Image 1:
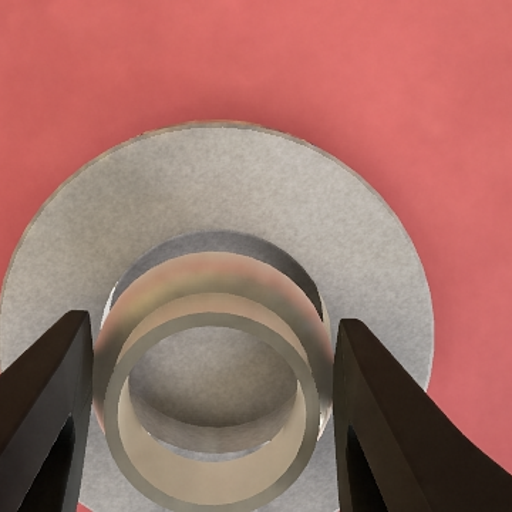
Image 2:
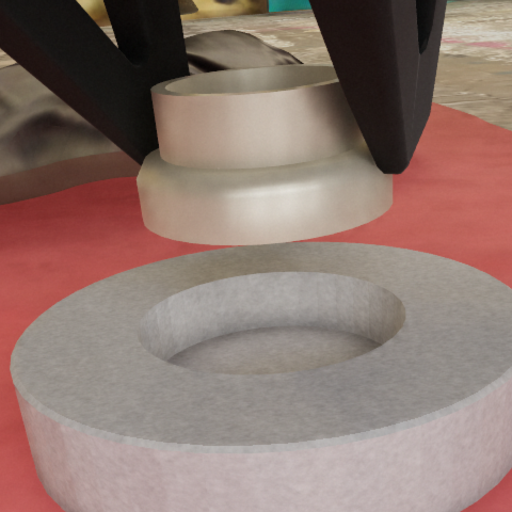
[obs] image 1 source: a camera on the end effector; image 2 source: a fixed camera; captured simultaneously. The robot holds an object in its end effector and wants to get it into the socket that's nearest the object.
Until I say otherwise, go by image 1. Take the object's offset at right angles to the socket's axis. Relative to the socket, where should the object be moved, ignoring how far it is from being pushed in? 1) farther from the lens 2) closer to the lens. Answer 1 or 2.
1
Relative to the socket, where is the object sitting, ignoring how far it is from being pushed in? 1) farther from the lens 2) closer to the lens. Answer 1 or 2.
2
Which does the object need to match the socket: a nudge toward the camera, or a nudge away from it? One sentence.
It needs a nudge away from the camera.
